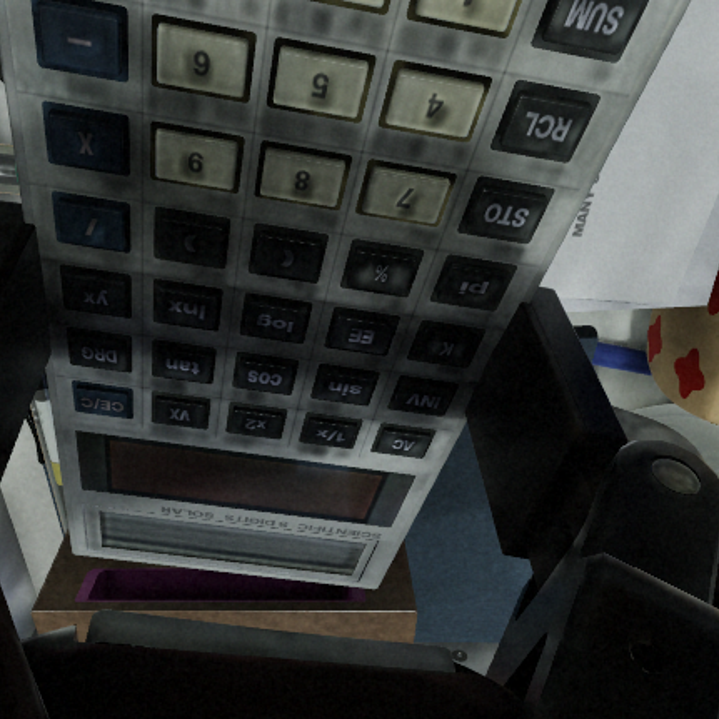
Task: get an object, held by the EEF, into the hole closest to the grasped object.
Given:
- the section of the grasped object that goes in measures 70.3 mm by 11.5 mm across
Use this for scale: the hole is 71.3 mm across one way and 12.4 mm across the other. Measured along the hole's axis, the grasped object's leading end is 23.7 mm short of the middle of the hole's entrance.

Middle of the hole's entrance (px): (220, 584)
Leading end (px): (229, 553)
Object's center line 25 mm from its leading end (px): (242, 485)
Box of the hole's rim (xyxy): [87, 568, 352, 600]
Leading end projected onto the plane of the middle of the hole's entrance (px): (236, 624)
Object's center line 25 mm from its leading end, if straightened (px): (220, 462)
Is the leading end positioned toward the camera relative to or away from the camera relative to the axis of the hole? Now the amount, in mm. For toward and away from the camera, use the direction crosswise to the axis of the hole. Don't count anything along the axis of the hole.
16.0 mm toward
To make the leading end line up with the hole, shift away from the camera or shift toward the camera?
Away
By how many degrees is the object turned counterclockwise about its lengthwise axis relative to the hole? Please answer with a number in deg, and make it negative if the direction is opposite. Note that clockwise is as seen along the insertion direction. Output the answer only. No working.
1
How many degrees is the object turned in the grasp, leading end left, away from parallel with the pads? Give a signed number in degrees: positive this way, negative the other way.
0
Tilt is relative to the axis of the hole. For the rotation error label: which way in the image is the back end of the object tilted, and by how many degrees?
Right, 9°
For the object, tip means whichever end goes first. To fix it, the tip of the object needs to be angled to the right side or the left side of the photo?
It needs to be angled to the right side.
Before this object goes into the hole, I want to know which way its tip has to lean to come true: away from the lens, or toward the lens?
Toward the lens
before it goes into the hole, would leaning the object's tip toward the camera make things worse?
no
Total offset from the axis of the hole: 16.3 mm
